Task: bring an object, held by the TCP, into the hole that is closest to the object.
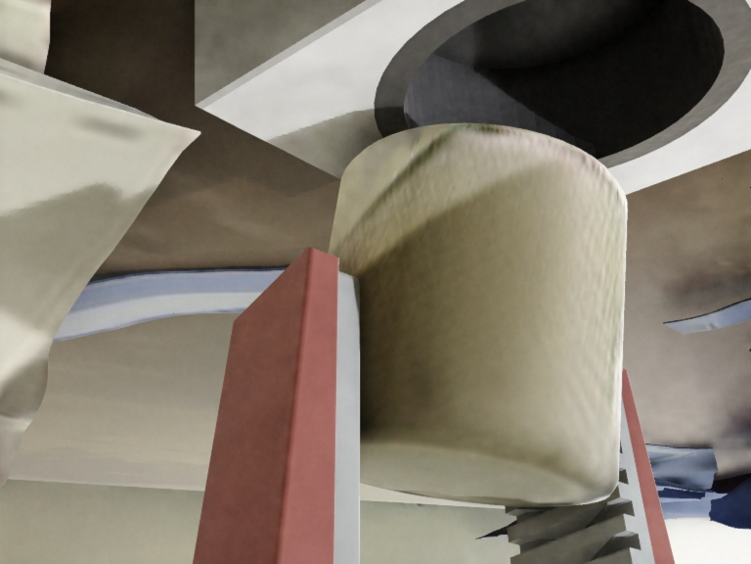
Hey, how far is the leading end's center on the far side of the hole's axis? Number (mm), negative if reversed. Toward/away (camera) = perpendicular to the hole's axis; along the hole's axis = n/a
10.4

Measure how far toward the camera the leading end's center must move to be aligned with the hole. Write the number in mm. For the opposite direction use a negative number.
10.4

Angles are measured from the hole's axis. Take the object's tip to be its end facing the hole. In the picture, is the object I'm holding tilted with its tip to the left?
No

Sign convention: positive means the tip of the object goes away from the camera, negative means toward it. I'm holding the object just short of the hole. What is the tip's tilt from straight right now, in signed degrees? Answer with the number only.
4
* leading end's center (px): [481, 197]
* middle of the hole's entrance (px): [559, 94]
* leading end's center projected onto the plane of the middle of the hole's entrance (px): [474, 152]
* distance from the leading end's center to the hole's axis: 15.8 mm
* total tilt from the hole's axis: 13°
